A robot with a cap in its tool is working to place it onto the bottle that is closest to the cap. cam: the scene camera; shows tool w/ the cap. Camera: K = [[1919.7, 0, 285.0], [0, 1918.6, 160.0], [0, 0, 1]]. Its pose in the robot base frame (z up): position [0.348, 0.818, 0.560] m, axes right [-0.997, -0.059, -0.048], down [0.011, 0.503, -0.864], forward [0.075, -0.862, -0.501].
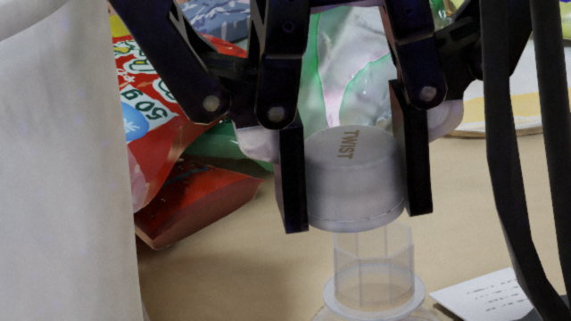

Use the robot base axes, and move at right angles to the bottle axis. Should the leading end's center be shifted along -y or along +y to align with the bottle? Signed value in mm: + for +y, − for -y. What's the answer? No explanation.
-4.8
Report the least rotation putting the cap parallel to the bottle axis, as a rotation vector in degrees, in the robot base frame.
[-3, -2, 0]
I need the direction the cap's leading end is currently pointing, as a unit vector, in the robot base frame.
[-0.04, 0.06, -1.00]
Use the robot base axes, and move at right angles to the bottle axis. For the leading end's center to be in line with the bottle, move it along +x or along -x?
-x
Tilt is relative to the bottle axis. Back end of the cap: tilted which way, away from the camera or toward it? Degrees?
Away from the camera, 3°
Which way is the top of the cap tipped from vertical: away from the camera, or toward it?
away
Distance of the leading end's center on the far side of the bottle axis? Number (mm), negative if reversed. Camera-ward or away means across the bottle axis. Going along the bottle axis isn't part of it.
-4.6
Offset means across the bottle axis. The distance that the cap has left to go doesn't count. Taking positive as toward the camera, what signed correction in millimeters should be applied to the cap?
-4.6 mm
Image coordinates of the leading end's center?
x=352, y=207
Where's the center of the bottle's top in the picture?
x=372, y=237
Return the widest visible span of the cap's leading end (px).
105 px
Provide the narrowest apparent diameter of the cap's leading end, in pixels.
49 px
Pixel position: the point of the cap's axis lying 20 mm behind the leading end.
x=347, y=149
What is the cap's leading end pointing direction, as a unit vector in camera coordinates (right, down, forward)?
[0.08, 0.89, 0.45]
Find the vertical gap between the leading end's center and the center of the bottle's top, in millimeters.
13.8 mm
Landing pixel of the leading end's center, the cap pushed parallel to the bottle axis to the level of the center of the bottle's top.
x=353, y=245
